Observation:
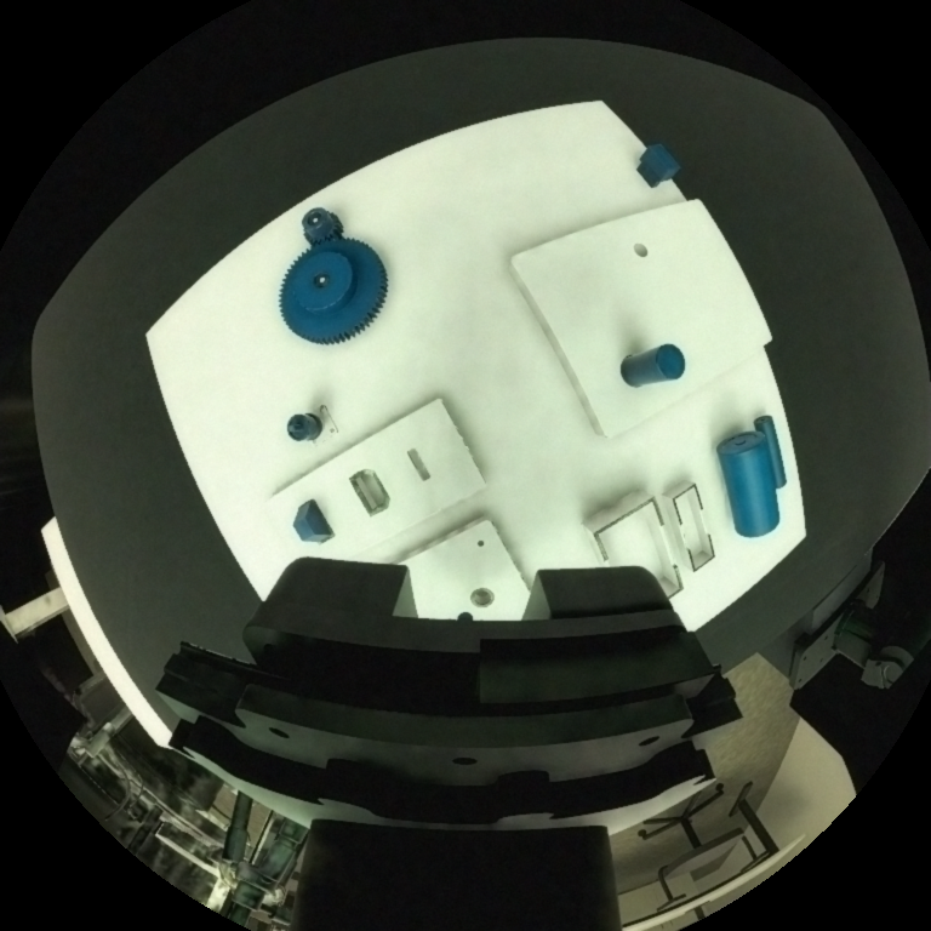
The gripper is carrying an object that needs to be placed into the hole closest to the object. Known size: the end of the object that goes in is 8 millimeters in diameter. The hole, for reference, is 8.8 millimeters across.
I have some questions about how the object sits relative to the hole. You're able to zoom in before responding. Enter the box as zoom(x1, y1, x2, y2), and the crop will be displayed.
zoom(410, 530, 540, 660)
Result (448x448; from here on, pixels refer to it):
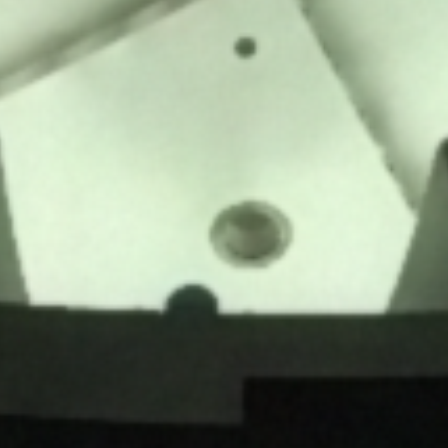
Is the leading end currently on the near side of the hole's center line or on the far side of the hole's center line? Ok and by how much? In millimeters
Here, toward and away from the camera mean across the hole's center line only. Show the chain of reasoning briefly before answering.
Leading end at (191, 307), hole at (252, 235)
Gap along the axis ≈ 17.4 mm
Pushed straight in, it lands at (191, 250)
Its miss has a component of 11.8 px to the far side
Scale that way ≈ 5.34 px/mm
Offset = 11.8 / 5.34 = 2.2 mm
=> Far side, 2.2 mm
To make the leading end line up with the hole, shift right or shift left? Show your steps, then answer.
Leading end at (191, 307), hole at (252, 235)
Gap along the axis ≈ 17.4 mm
Pushed straight in, it lands at (191, 250)
Its miss has a component of 61.9 px left
Scale that way ≈ 6.27 px/mm
Offset = 61.9 / 6.27 = 9.9 mm
=> Right
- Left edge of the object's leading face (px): (164, 308)
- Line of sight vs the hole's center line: 29°
